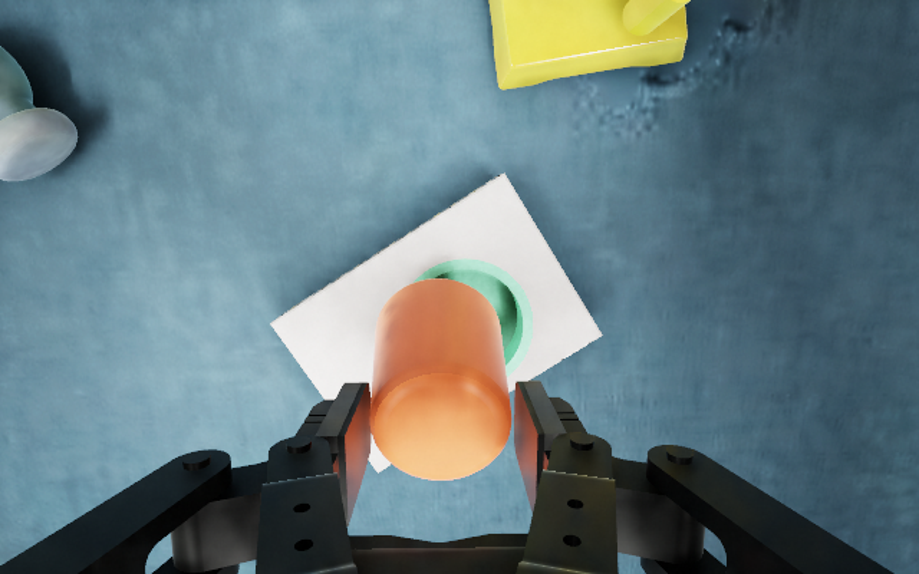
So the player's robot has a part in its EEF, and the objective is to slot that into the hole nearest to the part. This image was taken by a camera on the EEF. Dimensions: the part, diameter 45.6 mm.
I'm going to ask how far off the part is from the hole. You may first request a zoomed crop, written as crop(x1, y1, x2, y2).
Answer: crop(290, 220, 550, 480)
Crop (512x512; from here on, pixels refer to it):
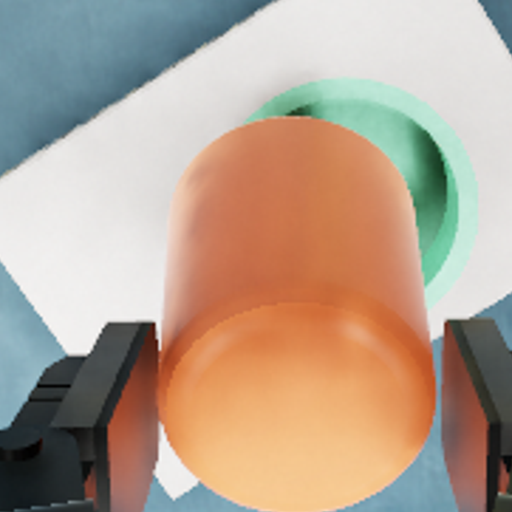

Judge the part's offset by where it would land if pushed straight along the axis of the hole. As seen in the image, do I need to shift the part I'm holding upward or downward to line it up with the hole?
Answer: downward

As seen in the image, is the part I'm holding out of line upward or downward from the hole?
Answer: upward

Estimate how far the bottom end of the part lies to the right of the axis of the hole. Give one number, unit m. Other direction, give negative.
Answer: -0.0106

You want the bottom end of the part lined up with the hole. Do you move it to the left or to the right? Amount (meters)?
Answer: 0.0106 m right

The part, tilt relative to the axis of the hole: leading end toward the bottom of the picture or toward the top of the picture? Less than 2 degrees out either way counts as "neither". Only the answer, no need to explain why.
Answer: Up

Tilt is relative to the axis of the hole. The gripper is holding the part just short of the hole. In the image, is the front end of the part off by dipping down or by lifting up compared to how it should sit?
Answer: up

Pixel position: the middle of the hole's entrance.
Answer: (345, 211)

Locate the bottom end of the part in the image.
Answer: (292, 227)

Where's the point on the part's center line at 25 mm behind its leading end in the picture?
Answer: (290, 303)

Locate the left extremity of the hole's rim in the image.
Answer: (230, 212)

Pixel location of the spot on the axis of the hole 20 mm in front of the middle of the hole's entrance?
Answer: (349, 237)

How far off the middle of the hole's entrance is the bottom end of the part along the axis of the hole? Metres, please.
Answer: Unclear when looking along the axis: about 0.0000 to 0.0220 m. A look from the side would settle it.

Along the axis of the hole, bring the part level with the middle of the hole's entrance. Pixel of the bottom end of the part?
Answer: (292, 206)

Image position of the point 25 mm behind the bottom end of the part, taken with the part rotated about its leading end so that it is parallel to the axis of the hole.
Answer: (291, 266)
